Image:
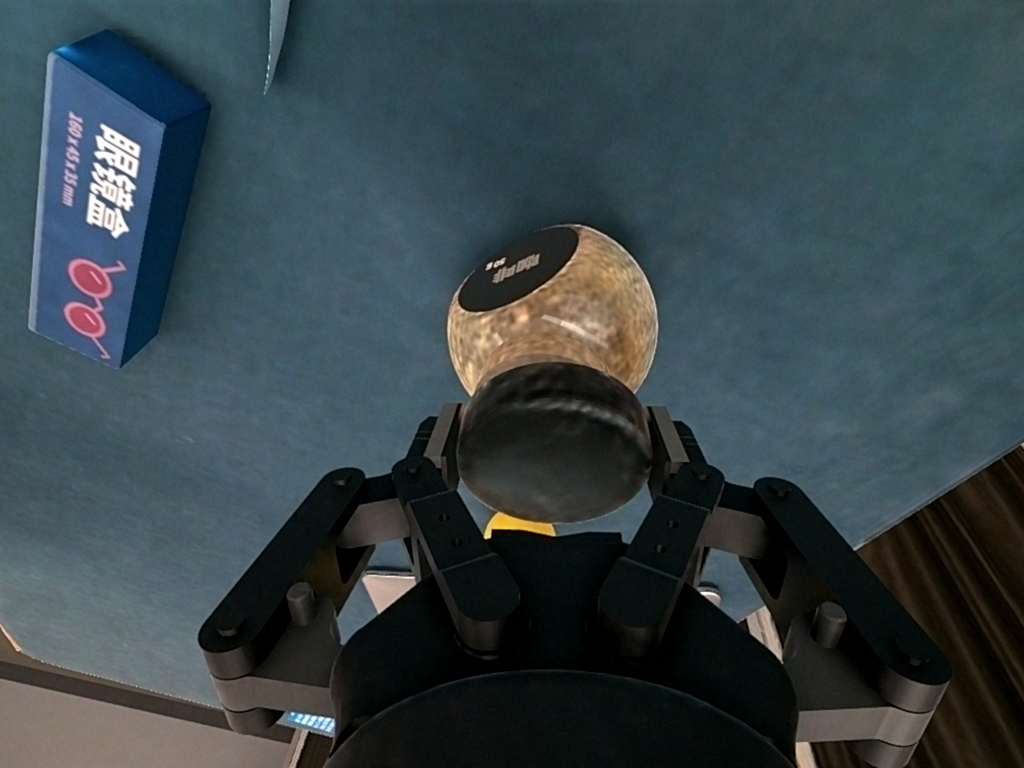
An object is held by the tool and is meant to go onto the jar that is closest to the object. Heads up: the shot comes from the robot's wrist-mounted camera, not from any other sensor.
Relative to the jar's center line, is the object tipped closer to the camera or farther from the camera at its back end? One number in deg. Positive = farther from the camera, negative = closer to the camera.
1.1
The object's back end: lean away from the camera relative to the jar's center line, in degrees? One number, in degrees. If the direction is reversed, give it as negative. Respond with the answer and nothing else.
1.1
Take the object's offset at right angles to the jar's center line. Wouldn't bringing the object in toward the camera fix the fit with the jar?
No
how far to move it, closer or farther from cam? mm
farther, 4.4 mm
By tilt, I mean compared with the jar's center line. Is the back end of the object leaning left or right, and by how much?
Right, 3.3°
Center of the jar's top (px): [543, 410]
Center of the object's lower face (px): [553, 432]
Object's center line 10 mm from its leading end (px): [553, 454]
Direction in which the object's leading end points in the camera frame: [0.05, -0.66, 0.75]
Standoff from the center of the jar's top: 15.6 mm
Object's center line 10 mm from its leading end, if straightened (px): [551, 453]
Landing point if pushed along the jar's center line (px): [555, 403]
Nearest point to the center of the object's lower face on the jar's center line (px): [540, 440]
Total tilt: 3.5 deg
